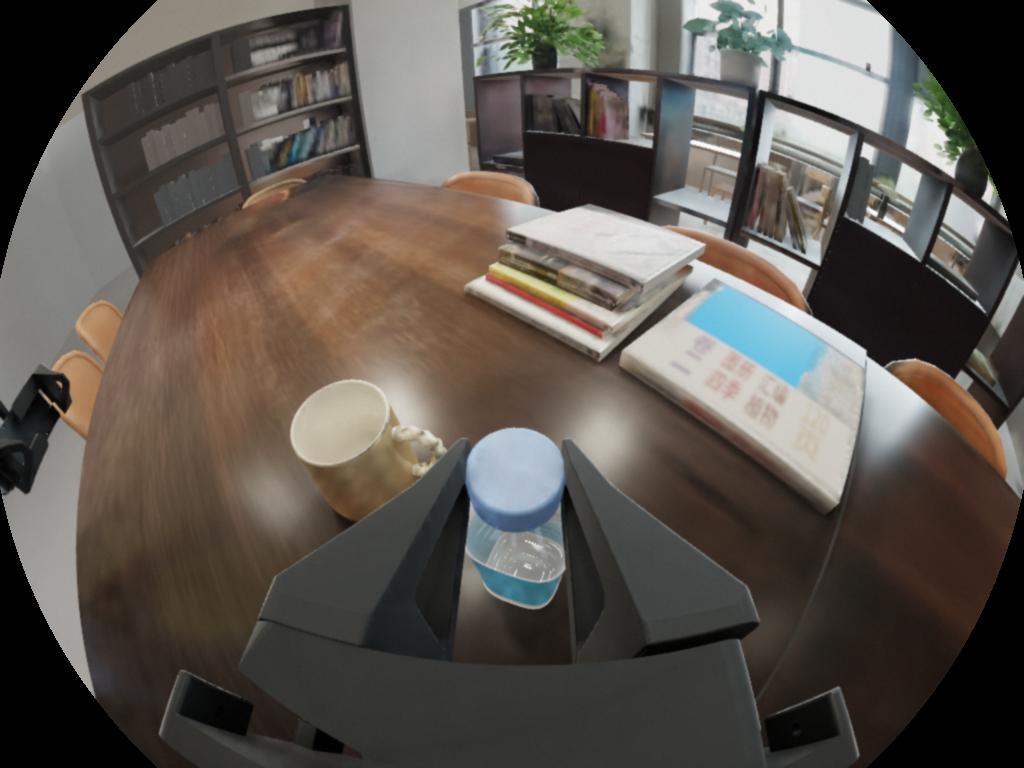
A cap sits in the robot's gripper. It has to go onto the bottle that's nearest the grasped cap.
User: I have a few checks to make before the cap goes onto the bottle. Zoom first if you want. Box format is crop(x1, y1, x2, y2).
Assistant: crop(420, 380, 670, 630)
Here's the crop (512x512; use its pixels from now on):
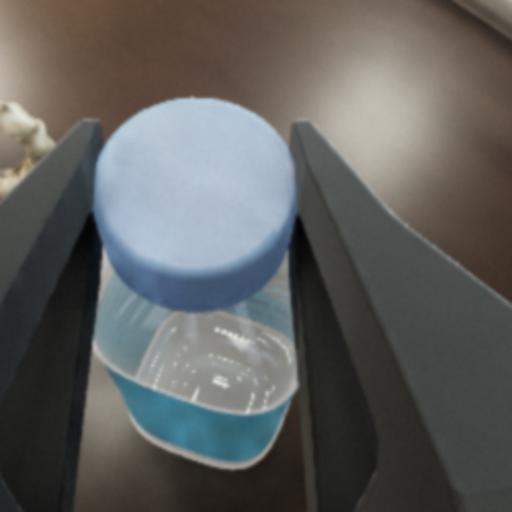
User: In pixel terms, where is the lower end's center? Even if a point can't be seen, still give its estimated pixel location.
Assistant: (196, 224)
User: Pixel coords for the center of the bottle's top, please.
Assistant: (213, 161)
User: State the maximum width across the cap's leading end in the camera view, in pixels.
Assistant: 189 px
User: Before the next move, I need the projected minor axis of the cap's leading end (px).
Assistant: 169 px
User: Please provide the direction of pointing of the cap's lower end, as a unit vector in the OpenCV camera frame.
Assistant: [0.02, 0.65, 0.76]
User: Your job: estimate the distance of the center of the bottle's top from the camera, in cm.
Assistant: 13.1 cm
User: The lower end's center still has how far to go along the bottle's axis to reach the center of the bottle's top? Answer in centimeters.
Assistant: 0.3 cm
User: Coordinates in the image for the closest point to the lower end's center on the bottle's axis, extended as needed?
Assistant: (212, 151)
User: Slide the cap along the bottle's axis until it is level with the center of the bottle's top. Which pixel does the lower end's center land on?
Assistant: (196, 232)
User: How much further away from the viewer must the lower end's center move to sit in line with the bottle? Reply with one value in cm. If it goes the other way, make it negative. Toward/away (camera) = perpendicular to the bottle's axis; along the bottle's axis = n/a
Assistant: 1.4
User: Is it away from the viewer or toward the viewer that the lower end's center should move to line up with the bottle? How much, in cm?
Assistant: away, 1.4 cm
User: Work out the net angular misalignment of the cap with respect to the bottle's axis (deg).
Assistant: 4°
